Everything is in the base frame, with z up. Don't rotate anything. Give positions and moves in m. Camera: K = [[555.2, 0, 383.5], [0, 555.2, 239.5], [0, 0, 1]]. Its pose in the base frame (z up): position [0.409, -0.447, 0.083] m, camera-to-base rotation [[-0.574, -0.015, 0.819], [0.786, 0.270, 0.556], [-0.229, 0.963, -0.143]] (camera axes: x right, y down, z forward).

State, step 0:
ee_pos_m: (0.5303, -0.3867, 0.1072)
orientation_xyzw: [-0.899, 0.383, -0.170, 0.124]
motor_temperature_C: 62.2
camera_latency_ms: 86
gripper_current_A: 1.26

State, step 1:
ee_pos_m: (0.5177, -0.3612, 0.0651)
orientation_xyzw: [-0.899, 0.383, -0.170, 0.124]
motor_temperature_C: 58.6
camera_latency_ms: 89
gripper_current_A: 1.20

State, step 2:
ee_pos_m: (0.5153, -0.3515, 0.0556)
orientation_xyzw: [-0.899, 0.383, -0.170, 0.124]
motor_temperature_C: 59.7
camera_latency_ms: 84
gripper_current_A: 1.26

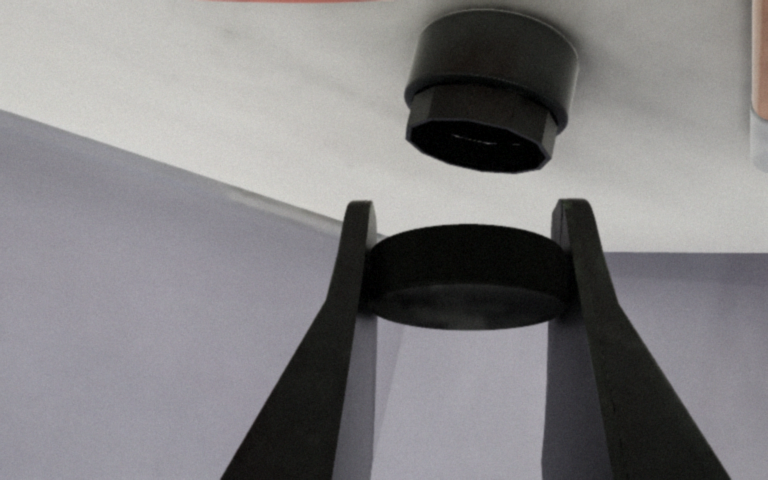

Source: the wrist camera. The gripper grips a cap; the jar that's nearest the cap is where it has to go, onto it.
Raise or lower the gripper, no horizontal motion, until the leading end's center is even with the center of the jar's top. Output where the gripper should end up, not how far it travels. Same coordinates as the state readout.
(0.5153, -0.3515, 0.0221)
